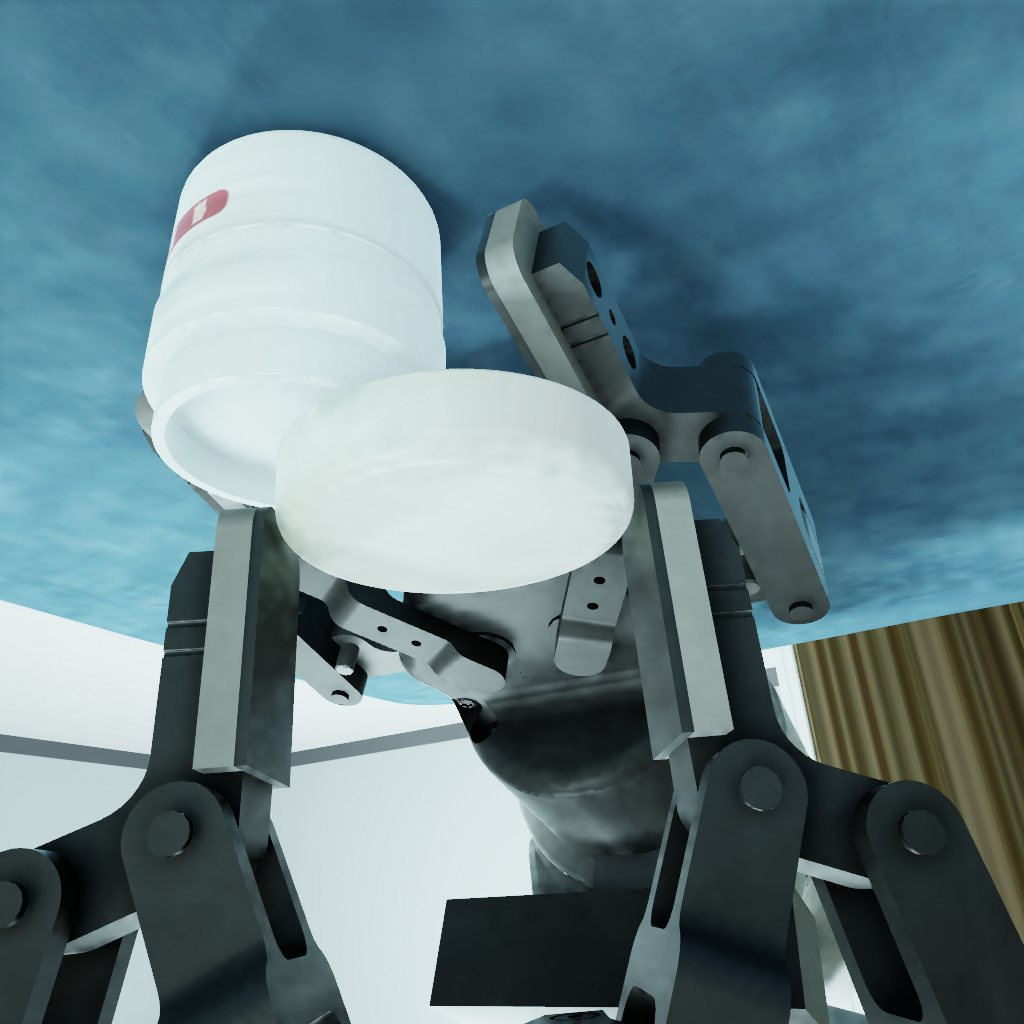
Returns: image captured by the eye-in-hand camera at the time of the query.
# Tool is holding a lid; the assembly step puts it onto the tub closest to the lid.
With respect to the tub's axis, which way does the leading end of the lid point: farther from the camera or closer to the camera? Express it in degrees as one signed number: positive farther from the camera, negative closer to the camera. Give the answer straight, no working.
-1

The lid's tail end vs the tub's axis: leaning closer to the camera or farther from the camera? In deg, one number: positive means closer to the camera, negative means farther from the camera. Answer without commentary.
-1

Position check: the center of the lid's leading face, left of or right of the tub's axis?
right

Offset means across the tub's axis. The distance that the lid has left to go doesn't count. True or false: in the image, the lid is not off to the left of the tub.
True

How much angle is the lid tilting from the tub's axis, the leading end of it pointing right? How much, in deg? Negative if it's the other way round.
-1

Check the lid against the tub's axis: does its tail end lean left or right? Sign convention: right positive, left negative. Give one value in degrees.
1

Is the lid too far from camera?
No

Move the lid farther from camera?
Yes

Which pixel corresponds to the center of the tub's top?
[296, 453]

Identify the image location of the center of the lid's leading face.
[456, 468]

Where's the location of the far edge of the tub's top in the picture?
[304, 512]

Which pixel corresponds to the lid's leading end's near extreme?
[478, 366]

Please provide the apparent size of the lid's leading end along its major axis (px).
352

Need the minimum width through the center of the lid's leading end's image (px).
170

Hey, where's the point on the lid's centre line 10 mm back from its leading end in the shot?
[458, 525]

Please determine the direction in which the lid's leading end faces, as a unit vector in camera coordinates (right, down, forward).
[-0.06, -0.90, 0.42]

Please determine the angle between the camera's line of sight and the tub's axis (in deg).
60

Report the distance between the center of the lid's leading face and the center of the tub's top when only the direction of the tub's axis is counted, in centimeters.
0.48

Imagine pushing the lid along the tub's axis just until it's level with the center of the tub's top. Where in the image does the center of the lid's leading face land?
[455, 442]
